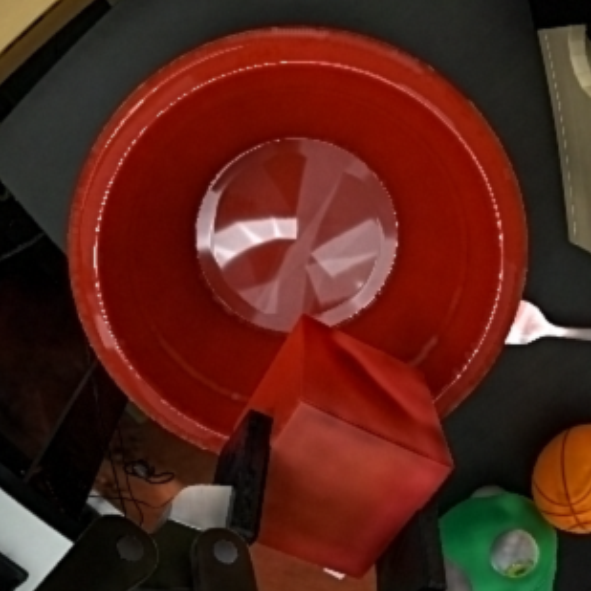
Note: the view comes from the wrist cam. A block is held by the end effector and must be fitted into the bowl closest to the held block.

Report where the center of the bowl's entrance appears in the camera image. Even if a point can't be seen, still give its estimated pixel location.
(302, 277)
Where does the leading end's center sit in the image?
(327, 399)
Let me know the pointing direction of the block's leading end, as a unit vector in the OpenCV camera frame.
[-0.12, -0.22, 0.97]
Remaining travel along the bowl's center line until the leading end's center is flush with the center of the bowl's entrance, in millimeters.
32.6 mm
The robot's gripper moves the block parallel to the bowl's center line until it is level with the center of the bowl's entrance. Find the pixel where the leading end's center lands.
(320, 355)
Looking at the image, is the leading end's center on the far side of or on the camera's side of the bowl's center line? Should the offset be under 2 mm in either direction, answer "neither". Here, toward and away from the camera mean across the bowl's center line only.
Far side
